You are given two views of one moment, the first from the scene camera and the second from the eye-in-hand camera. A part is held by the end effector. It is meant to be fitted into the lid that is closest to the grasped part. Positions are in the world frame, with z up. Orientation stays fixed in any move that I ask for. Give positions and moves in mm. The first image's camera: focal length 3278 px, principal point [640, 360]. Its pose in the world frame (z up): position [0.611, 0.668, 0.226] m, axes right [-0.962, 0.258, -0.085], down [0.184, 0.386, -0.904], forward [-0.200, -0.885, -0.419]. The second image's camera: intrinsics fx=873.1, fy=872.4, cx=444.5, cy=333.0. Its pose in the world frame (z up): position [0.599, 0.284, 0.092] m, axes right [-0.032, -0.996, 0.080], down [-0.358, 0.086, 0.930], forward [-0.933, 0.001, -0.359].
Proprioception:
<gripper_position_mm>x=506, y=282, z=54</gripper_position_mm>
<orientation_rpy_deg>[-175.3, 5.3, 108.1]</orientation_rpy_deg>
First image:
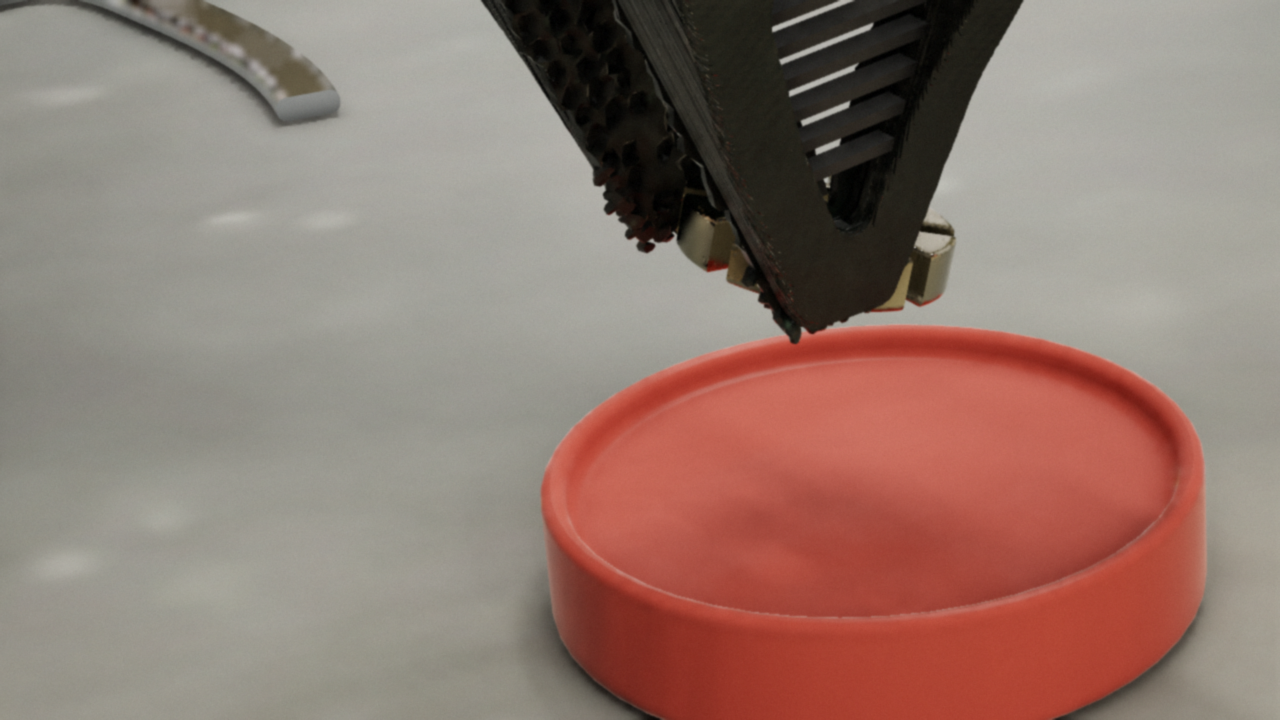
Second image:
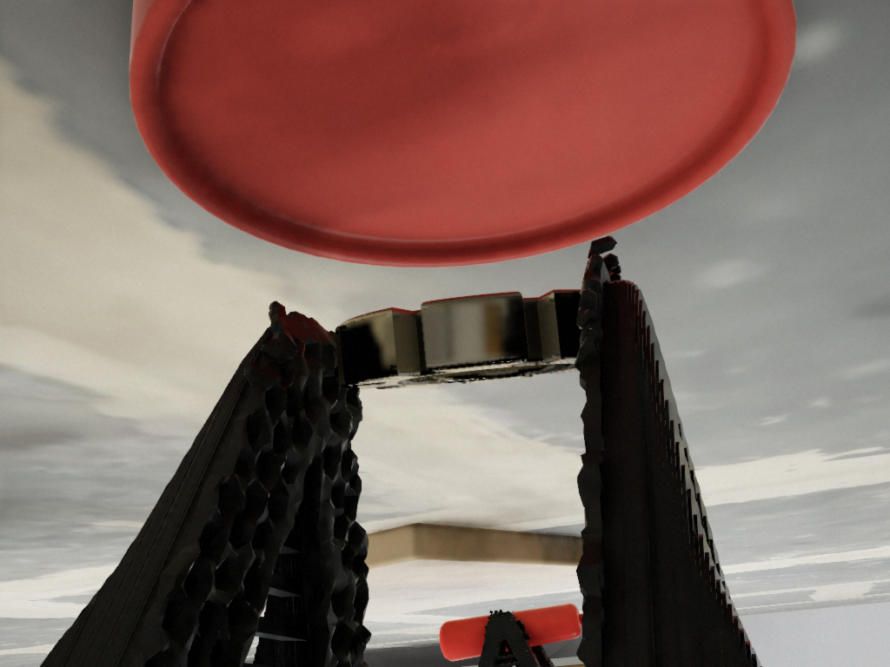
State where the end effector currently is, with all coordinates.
x=506, y=282, z=54
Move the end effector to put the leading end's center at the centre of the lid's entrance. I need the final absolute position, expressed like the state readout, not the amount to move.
x=500, y=282, z=23
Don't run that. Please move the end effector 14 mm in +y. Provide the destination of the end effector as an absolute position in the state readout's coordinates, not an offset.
x=506, y=296, z=54
